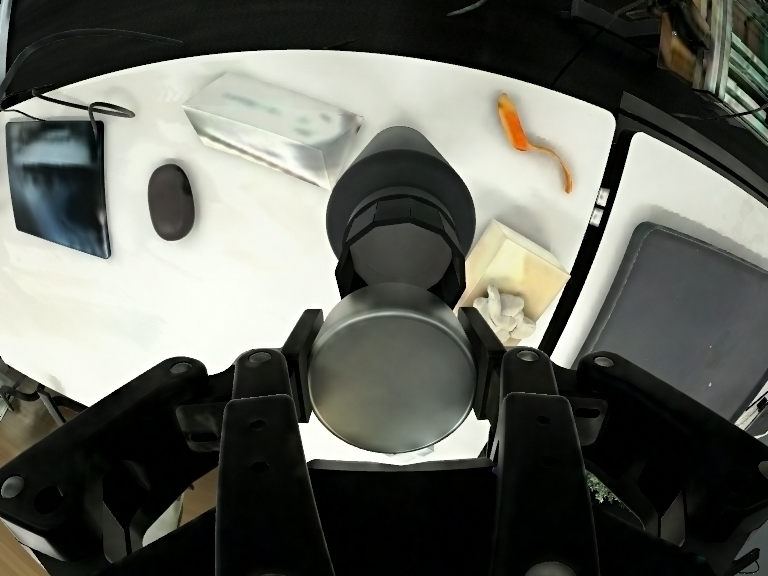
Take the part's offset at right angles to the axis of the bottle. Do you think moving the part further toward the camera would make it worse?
No

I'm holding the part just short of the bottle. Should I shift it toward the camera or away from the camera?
I should shift it toward the camera.

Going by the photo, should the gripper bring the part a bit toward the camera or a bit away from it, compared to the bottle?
A bit toward the camera, 22.0 mm.

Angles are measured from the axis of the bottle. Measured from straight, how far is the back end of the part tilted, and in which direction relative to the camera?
14.2°, toward the camera

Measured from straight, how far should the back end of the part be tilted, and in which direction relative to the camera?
14.2°, away from the camera

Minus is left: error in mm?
-2.8 mm

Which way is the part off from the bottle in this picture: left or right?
left
